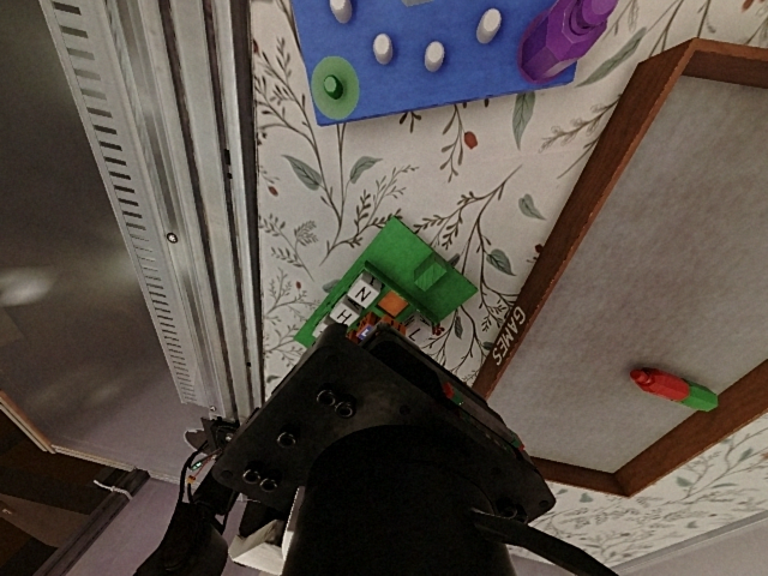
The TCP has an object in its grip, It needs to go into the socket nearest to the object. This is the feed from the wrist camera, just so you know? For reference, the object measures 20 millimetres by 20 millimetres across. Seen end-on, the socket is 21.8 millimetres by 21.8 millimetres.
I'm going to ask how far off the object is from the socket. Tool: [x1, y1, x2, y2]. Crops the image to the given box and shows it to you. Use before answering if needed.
[340, 240, 460, 360]
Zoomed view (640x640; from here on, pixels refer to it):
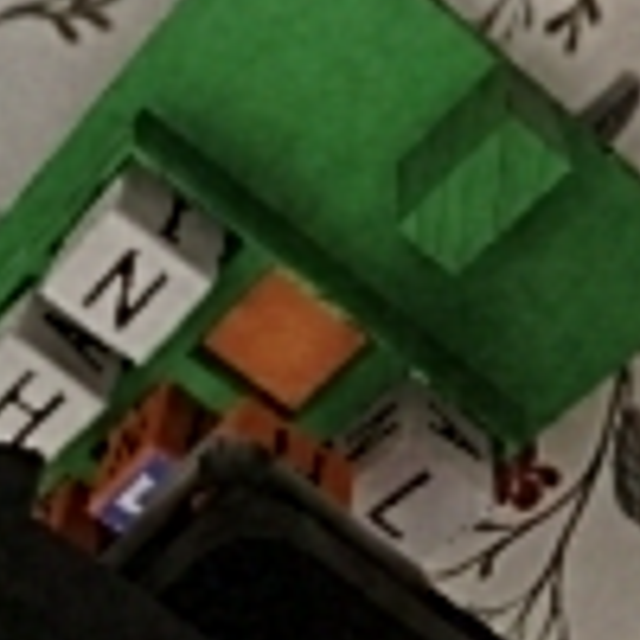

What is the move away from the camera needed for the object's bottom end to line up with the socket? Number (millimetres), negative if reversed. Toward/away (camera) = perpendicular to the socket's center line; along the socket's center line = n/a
0

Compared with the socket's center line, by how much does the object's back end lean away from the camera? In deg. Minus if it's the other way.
2

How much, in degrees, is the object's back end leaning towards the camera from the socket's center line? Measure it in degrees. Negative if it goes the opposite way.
-2

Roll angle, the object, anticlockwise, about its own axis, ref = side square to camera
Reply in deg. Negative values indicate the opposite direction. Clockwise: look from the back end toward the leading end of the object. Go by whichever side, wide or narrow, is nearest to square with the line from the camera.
-25

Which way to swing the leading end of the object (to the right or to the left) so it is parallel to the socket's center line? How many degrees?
Left, 2°
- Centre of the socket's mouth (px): (282, 352)
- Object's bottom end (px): (264, 469)
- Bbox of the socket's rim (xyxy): [186, 266, 381, 432]
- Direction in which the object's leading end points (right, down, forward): [0.15, -0.49, 0.86]
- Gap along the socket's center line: 32 mm
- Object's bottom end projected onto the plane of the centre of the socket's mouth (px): (282, 353)
